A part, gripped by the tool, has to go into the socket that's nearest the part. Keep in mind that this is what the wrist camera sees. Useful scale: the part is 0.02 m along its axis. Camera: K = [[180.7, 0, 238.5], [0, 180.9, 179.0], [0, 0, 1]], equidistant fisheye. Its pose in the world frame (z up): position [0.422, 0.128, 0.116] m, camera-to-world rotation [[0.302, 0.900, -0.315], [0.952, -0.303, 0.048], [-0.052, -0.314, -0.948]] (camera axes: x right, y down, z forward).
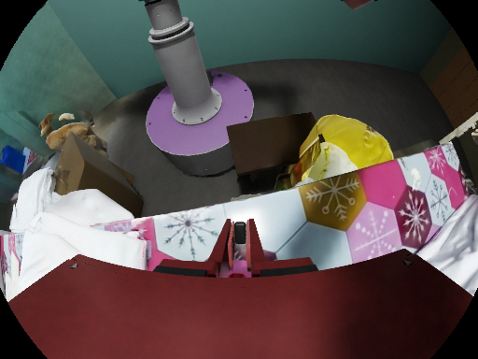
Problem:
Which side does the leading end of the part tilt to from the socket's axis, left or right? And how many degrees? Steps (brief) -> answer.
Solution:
Leading end at [240, 243]
10 mm back along its center line: [240, 232]
If it were straight, that would be at [240, 232]
The difference has a component of 0.0 px left
At about 1.21 px/mm, that's 0.0 / 1.21 = 0.0 mm
Its rear end leans asin(0.0 / 10) = 0° that way
=> 0 degrees
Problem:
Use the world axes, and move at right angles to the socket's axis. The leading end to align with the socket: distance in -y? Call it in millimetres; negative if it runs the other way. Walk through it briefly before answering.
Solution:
Move right ≈ -4.8 mm, along [0.26, 0.96, -0.06]
Move away from the camera ≈ -3.3 mm, along [-0.41, 0.05, -0.91]
y: -4.8 × 0.96 + -3.3 × 0.05 = -4.8 mm
=> 4.8
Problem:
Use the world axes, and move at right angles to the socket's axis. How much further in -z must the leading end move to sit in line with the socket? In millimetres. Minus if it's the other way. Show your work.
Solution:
Move right ≈ -4.8 mm, along [0.26, 0.96, -0.06]
Move away from the camera ≈ -3.3 mm, along [-0.41, 0.05, -0.91]
z: -4.8 × -0.06 + -3.3 × -0.91 = 3.3 mm
=> -3.3
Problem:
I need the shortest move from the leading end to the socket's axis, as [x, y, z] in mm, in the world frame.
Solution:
[0.1, -4.8, 3.3]
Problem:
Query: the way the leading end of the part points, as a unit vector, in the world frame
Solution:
[0.87, -0.26, -0.42]
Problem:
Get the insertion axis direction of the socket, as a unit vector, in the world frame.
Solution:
[0.88, -0.26, -0.41]
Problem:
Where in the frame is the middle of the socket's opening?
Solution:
[237, 276]
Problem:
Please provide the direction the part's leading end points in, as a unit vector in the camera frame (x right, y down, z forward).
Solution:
[0.04, 0.99, 0.11]
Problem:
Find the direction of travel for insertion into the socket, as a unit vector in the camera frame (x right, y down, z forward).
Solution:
[0.04, 0.99, 0.10]
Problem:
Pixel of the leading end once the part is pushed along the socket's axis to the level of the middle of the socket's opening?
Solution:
[242, 274]
